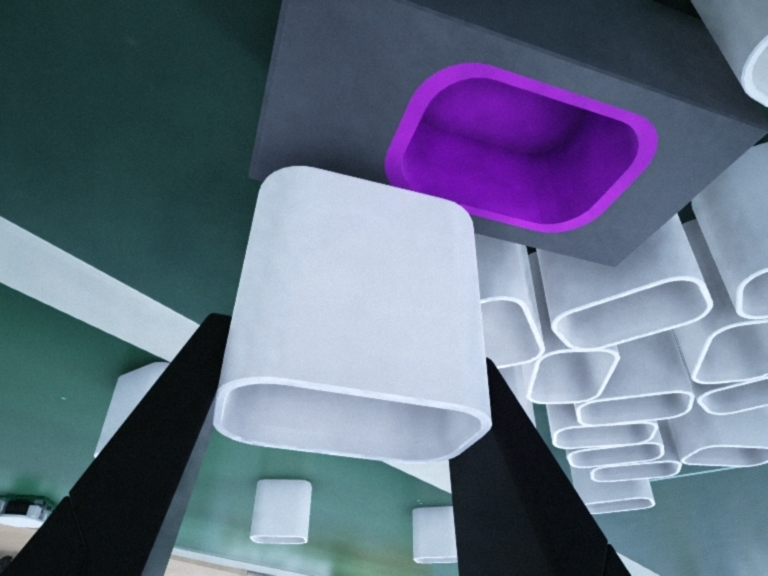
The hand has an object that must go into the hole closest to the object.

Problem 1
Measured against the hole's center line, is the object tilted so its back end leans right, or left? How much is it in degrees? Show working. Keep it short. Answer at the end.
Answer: Leading end at (362, 228)
30 mm back along its center line: (354, 361)
If it were straight, that would be at (356, 360)
The difference has a component of 2.4 px left
At about 5.78 px/mm, that's 2.4 / 5.78 = 0.4 mm
Its back end leans asin(0.4 / 30) = 1° that way, so its leading end points right
=> 1 degree left
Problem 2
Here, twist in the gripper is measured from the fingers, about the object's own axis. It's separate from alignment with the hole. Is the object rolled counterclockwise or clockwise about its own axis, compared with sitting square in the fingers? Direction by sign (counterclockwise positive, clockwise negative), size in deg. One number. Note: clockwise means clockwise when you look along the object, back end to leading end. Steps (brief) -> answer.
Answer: Across its leading end, its midline runs from (256, 205) to (459, 249)
Square in the fingers, that would run from (256, 206) to (460, 249)
So it's rolled about 1° clockwise
=> -1
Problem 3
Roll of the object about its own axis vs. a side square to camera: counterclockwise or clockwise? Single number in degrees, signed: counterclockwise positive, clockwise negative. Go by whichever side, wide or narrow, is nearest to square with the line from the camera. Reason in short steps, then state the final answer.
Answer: Across its leading end, its midline runs from (256, 205) to (459, 249)
Square to the camera, that would run from (256, 221) to (466, 235)
So it's rolled about 13° clockwise
=> -13
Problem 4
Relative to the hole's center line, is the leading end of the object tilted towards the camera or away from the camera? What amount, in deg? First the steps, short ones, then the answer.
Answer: If it were straight, the object would be seen about 49° from end-on
It's seen about 49° from end-on
Its back end leans 49 - 49 = 0°
=> 0 degrees
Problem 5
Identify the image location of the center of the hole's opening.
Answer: (517, 161)
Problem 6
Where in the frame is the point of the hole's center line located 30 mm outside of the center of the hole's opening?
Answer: (539, 275)
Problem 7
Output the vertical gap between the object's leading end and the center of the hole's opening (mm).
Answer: 14.8
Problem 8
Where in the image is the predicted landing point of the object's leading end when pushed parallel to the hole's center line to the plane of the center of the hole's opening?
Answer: (364, 177)
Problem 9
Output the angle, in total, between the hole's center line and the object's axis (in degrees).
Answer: 1
